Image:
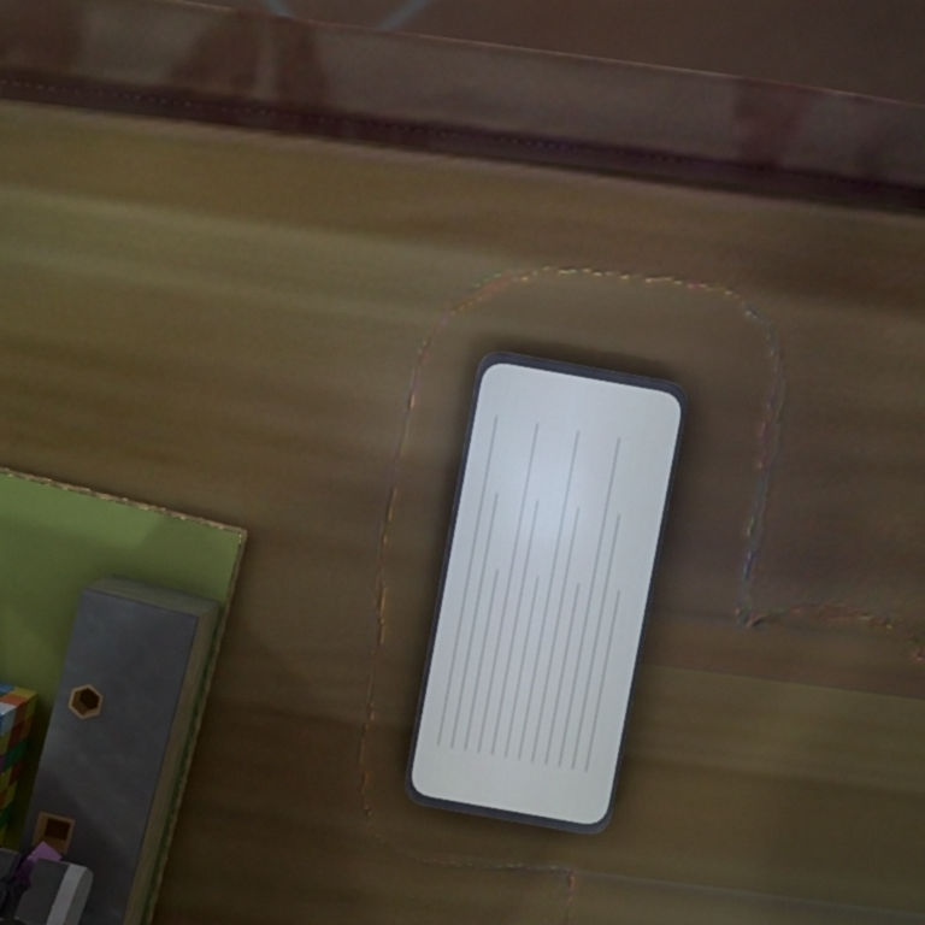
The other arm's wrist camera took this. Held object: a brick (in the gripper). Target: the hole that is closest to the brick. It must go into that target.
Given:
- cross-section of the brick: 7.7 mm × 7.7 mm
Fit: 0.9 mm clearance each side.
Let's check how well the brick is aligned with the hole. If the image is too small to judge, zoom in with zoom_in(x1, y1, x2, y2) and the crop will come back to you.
zoom_in(0, 780, 130, 910)
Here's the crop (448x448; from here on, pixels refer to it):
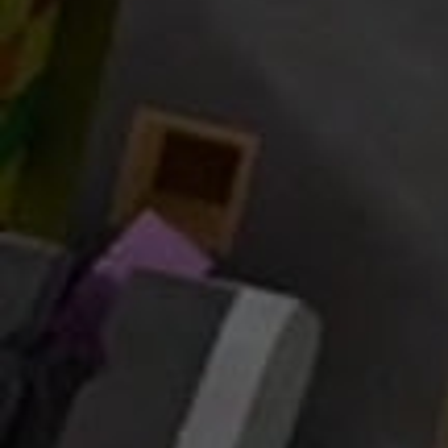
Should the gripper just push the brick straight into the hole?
No. Turn the brick 27° anticlockwise, as seen from its back end. Shift the brick 2.7 mm to the left and 2.5 mm toward the top of the picture. Then push it straight in.
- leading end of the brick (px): (154, 266)
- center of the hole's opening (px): (182, 181)
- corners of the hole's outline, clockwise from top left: (145, 120), (243, 145), (219, 241), (122, 216)
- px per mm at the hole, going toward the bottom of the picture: 10.5
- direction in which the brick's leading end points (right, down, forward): [-0.01, -0.05, 1.00]
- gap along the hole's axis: 13.7 mm
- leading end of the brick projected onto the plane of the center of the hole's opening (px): (212, 206)
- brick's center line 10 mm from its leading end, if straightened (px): (109, 314)
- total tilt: 1°
